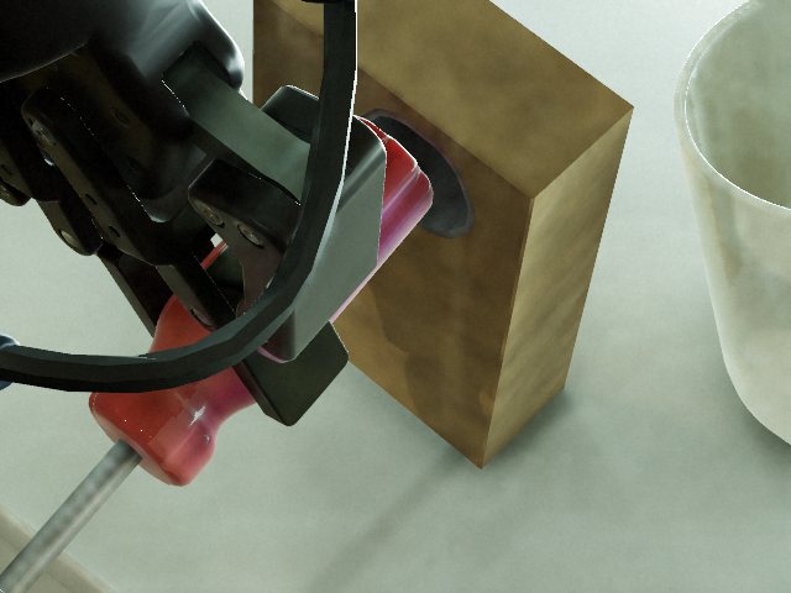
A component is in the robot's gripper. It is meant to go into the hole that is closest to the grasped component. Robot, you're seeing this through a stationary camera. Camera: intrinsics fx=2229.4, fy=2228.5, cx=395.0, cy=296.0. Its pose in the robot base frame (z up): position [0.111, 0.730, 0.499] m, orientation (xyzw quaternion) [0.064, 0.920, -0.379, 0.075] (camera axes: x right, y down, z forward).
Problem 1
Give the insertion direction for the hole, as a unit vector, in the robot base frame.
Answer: [-0.73, -0.69, 0.00]
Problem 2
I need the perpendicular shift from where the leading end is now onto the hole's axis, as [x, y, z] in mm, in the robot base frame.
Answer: [1.8, -2.0, -14.0]
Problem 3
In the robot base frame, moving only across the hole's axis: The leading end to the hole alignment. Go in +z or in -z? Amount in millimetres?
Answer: 14.0 mm -z
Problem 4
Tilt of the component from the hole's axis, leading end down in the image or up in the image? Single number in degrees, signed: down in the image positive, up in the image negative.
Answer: -7
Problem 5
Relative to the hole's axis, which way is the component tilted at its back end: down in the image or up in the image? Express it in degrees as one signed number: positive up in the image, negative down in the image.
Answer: -7
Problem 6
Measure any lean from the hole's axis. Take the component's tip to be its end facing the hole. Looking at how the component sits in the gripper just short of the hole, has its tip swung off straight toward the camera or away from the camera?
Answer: Its tip has swung 8° toward the camera.
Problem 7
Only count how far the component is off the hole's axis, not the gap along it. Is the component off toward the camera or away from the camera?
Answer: toward the camera
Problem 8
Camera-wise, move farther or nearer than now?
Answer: Farther
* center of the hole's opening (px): [414, 174]
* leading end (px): [388, 153]
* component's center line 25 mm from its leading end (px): [317, 234]
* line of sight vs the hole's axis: 63°
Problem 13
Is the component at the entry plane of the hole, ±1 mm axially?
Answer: no
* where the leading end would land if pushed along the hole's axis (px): [411, 133]
